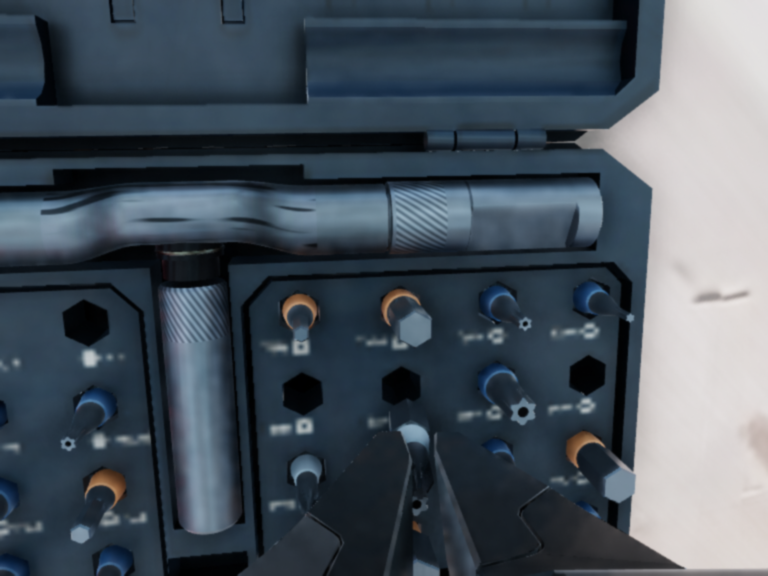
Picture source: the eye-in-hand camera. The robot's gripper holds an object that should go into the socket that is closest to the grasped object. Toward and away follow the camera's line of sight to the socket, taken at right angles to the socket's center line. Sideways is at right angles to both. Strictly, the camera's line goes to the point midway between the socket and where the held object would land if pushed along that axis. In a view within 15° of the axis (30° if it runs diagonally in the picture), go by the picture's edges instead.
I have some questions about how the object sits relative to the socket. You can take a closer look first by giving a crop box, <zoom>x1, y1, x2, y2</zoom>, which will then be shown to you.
<zoom>300, 310, 510, 520</zoom>
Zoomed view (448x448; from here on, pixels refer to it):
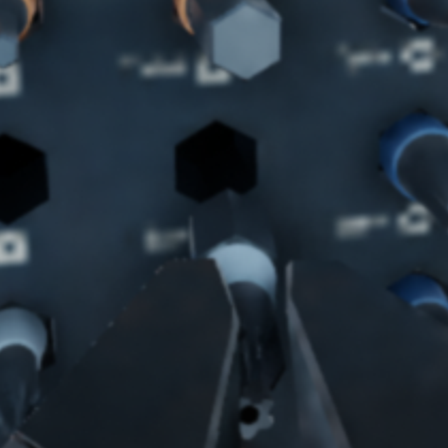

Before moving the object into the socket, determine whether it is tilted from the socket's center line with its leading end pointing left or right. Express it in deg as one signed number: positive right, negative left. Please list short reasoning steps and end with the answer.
Leading end at (227, 225)
20 mm back along its center line: (248, 348)
If it were straight, that would be at (275, 336)
The difference has a component of 29.5 px left
At about 14.21 px/mm, that's 29.5 / 14.21 = 2.1 mm
Its back end leans asin(2.1 / 20) = 6° that way, so its leading end points right
Answer: 6

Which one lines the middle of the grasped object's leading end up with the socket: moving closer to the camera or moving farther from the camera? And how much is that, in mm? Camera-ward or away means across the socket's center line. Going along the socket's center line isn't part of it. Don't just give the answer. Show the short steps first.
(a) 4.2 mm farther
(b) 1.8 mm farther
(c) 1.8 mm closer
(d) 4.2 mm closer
Leading end at (227, 225), socket at (217, 165)
Gap along the axis ≈ 2.8 mm
Pushed straight in, it lands at (221, 212)
Its miss has a component of 45.3 px farther from the camera
Scale that way ≈ 10.81 px/mm
Offset = 45.3 / 10.81 = 4.2 mm
Answer: d

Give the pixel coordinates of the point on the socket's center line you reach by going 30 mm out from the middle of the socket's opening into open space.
(292, 327)

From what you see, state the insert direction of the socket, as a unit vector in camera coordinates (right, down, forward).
[-0.14, -0.20, 0.97]

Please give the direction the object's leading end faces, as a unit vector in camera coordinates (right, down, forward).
[-0.04, -0.24, 0.97]
